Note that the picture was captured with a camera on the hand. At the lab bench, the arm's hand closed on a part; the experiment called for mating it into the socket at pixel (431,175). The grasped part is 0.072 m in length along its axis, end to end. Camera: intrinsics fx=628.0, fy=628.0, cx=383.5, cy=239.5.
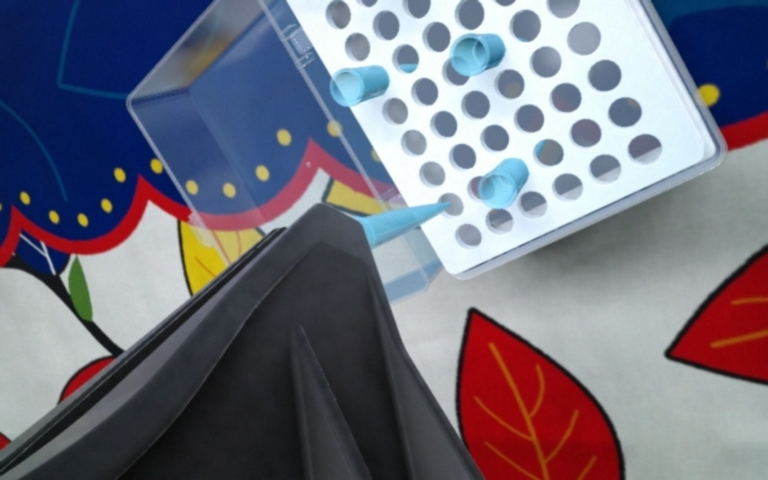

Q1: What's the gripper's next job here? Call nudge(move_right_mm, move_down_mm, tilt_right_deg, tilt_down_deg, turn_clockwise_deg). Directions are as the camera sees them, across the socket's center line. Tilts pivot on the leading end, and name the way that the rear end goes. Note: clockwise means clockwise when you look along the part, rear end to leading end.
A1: nudge(-7.2, -6.1, 4, 8, 0)
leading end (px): [448, 204]
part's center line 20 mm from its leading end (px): [419, 214]
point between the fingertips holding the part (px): [314, 226]
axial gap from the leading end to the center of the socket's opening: 0.63 cm
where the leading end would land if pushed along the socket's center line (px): [455, 198]
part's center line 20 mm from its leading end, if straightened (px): [424, 226]
